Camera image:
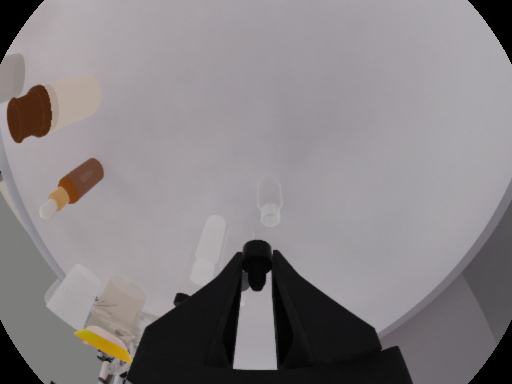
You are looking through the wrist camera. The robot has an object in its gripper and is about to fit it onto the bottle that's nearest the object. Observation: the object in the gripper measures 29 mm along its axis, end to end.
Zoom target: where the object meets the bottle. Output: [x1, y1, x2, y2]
[180, 170, 320, 310]
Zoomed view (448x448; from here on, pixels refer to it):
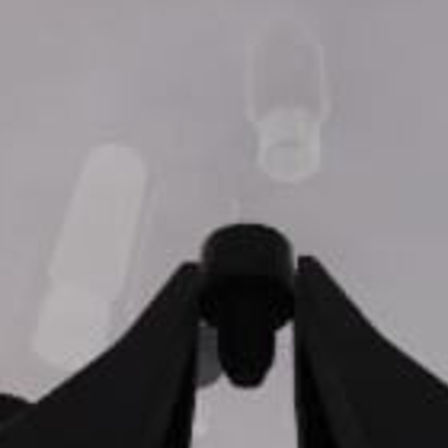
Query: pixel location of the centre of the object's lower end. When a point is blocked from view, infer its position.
(246, 256)
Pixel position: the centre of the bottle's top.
(289, 158)
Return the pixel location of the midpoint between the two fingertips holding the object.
(247, 286)
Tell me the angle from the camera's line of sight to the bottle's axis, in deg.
40
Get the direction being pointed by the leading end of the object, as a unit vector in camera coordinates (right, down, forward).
[0.02, -0.48, 0.88]
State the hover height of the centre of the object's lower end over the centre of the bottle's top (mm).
21.6
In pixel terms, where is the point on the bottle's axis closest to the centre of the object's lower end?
(292, 231)
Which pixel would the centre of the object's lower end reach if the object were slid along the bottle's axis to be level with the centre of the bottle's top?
(249, 183)
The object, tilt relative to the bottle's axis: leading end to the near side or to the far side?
far side
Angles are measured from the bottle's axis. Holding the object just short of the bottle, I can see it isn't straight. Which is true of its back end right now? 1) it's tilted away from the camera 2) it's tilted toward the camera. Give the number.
2
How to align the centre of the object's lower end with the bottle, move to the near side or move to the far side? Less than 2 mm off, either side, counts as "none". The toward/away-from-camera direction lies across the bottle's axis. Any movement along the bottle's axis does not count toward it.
near side
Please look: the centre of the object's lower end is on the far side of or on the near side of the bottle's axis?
far side
